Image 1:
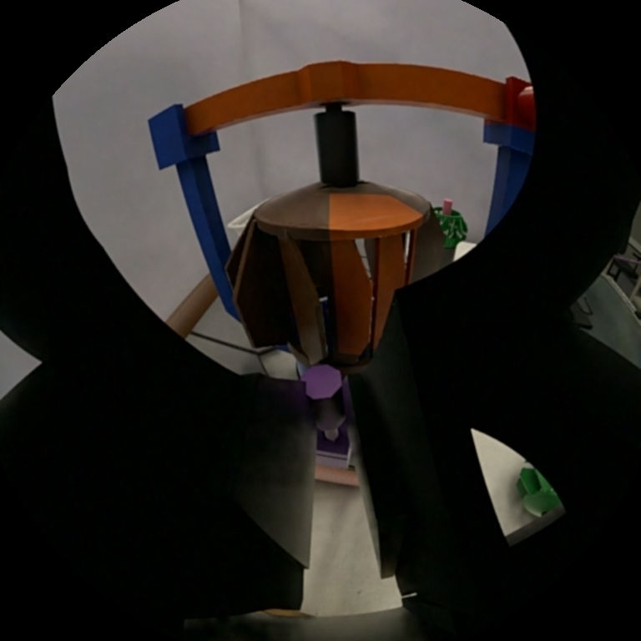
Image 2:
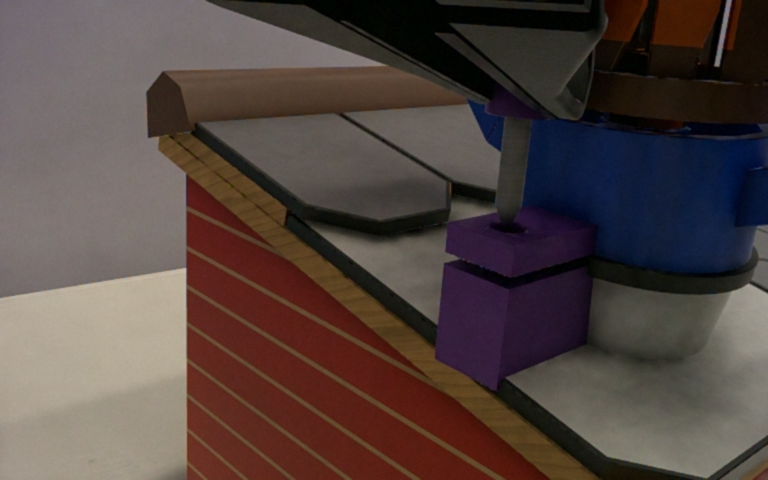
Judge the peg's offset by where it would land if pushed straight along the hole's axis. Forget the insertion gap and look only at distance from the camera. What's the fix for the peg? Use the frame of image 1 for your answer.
Move it away from the camera.
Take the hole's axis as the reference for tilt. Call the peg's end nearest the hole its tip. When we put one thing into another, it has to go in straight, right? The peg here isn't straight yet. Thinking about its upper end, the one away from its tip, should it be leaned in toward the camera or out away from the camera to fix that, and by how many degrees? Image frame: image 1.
In toward the camera, 3.5 degrees.
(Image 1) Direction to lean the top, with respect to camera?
Toward the camera.
